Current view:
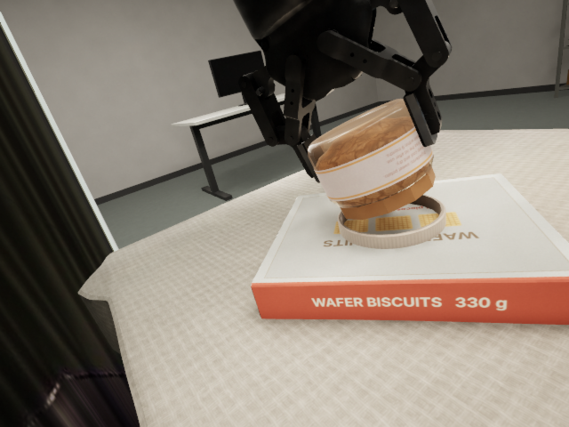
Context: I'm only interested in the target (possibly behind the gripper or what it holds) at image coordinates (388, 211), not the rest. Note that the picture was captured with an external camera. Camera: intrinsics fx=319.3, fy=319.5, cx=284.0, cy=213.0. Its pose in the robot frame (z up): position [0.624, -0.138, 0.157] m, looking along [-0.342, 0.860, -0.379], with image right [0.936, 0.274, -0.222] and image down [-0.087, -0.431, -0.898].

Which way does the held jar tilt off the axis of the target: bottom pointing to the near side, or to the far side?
Near side

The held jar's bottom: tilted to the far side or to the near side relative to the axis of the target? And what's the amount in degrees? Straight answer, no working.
Near side, 3°

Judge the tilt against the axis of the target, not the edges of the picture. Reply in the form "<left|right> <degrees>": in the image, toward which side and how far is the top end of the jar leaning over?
left 16

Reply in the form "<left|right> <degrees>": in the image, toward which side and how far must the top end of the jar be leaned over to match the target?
right 16

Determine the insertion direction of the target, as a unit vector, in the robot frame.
[0.00, 0.00, -1.00]

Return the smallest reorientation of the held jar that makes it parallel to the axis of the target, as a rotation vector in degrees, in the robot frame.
[2, 16, 0]

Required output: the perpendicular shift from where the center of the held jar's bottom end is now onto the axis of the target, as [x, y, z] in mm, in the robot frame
[0.5, -0.9, 0.0]
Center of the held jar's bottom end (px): [386, 195]
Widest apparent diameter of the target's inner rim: 101 px
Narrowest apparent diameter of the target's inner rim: 41 px
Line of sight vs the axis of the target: 65°
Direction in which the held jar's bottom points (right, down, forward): [0.46, 0.85, 0.24]
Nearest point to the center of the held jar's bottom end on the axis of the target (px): [386, 195]
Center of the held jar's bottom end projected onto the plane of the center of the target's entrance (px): [387, 210]
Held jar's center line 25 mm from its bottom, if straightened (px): [382, 165]
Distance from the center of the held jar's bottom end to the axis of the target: 1.0 mm
